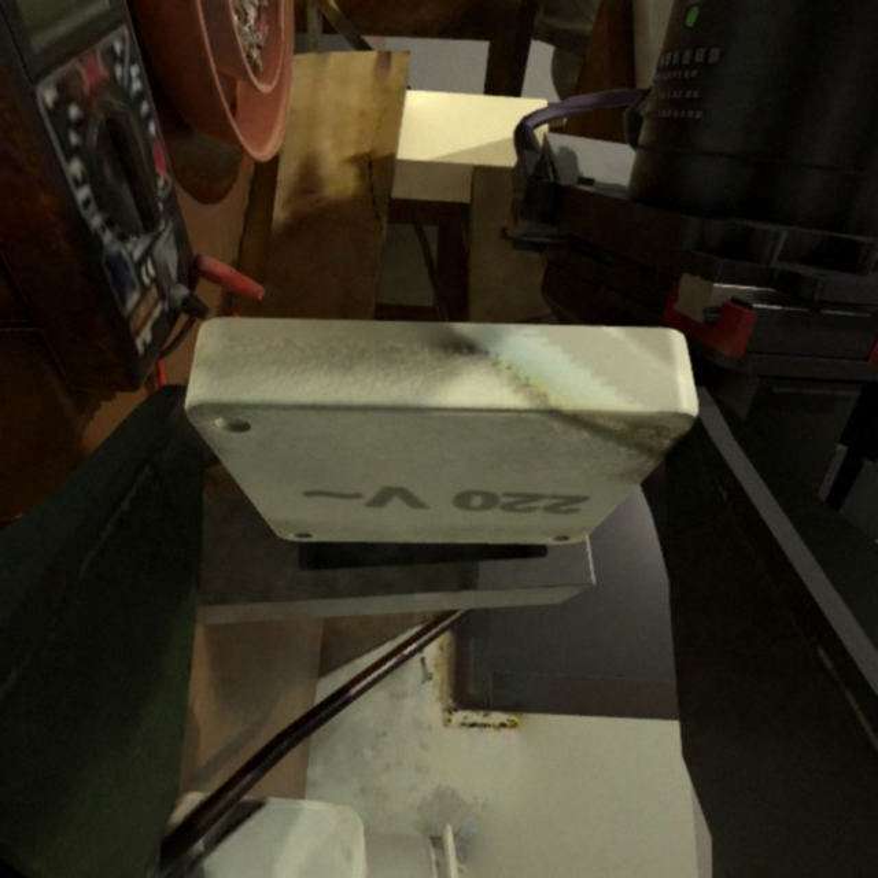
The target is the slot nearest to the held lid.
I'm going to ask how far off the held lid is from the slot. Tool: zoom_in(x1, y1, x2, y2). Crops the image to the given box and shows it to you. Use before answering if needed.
zoom_in(130, 210, 660, 740)
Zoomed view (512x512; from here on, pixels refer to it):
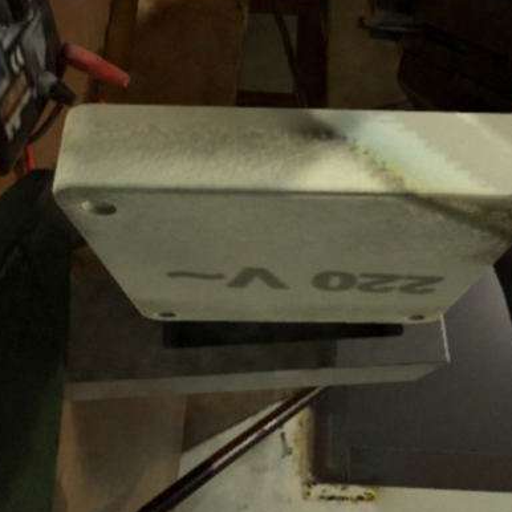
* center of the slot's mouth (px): (283, 316)
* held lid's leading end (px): (291, 296)
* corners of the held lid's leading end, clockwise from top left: (156, 268), (425, 272), (429, 324), (150, 321)
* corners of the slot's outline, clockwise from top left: (163, 297), (397, 285), (404, 335), (162, 349)
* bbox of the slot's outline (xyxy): [162, 285, 404, 349]
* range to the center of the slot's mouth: 20.9 cm
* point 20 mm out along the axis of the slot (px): (283, 302)
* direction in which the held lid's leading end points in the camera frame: [-0.04, 0.41, 0.91]
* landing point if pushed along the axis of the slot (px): (288, 325)
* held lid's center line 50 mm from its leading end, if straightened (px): (297, 235)

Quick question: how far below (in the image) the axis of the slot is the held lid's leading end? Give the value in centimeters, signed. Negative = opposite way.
0.33

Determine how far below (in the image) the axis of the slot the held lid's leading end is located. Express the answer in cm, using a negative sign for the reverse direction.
0.33

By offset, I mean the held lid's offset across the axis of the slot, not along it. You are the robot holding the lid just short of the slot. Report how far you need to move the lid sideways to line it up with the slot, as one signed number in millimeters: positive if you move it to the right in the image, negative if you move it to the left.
-2.0 mm

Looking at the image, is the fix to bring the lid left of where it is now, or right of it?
The fix is to bring it left.

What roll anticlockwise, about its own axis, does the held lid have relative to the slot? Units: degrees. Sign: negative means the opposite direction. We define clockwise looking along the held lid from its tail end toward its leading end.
-4

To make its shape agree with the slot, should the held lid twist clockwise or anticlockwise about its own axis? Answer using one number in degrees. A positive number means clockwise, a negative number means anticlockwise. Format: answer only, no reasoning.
-4

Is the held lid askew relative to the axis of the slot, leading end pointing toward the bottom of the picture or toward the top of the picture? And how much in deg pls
down, 3°

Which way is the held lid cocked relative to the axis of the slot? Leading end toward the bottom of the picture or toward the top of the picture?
down
